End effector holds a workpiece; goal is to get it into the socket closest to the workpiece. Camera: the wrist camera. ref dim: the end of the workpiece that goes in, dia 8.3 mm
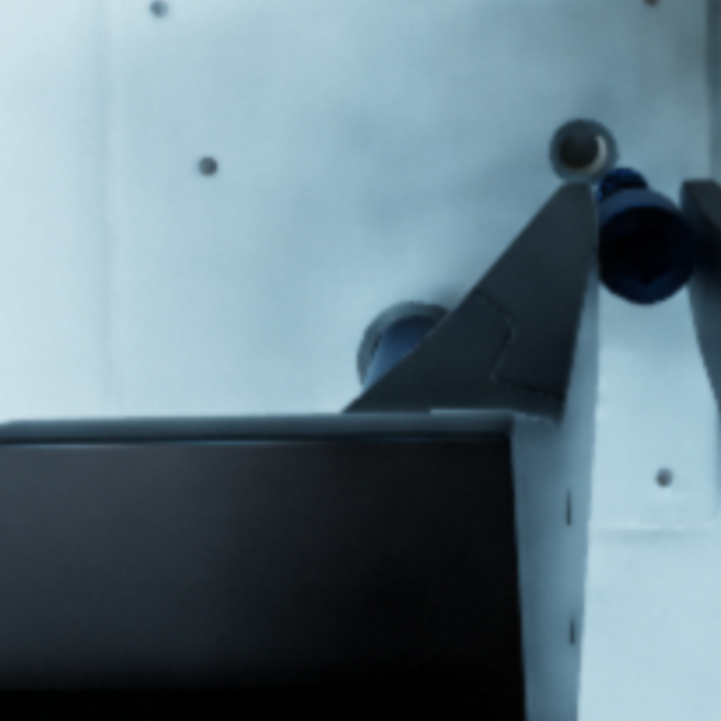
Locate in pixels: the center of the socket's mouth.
(583, 153)
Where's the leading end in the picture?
(622, 192)
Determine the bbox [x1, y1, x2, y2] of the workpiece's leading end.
[596, 166, 648, 218]
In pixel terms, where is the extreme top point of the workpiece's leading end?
(622, 166)
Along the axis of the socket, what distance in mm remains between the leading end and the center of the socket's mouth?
Unclear from nearly end-on: about 16 to 32 mm. A side view would help.
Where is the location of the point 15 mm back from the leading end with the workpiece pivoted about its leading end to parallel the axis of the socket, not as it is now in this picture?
(641, 210)
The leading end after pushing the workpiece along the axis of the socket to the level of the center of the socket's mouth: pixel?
(601, 171)
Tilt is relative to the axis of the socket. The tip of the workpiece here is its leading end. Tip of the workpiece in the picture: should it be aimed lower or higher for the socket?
lower
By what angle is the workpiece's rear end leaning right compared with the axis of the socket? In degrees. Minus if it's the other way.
-4
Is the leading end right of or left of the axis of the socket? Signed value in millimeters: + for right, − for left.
+3
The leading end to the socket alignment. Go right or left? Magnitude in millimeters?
3 mm left
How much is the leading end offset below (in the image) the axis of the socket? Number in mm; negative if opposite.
+3
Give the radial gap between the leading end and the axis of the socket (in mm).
5
